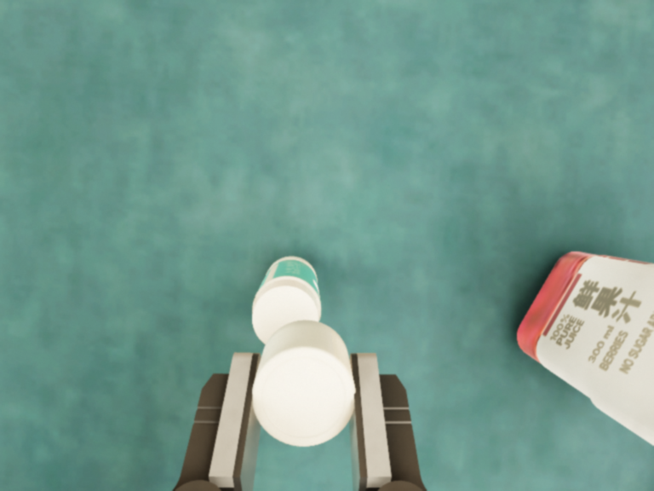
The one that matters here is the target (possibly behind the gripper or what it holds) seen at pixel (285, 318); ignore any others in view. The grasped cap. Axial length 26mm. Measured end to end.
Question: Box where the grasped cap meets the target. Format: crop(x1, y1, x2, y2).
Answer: crop(230, 270, 400, 440)
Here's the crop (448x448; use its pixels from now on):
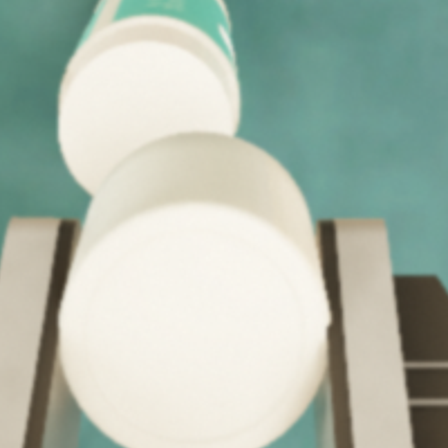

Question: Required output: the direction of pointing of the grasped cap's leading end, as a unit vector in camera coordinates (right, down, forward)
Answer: [-0.03, -0.12, 0.99]

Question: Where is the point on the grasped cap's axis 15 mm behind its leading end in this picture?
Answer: (196, 293)

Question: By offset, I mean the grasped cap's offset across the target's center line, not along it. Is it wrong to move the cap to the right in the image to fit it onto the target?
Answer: Yes

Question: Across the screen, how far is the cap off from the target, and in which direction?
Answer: 6.6 mm to the right

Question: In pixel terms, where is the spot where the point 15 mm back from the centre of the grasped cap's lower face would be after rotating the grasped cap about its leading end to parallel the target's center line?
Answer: (198, 287)

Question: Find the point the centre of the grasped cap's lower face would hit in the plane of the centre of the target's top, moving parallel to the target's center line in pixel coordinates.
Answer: (199, 188)

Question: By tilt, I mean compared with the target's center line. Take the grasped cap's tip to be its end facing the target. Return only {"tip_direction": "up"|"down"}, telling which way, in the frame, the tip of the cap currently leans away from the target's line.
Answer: {"tip_direction": "up"}

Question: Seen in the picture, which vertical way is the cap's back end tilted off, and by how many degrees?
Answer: Down, 2°

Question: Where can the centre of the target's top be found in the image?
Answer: (146, 128)

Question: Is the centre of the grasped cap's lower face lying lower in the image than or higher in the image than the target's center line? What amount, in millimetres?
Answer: 7.8 mm lower

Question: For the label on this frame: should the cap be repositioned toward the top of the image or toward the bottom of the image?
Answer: Top

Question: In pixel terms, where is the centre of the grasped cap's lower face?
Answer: (198, 243)

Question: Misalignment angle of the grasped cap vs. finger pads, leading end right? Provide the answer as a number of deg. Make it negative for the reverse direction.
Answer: -1

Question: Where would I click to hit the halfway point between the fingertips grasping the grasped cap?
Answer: (198, 329)
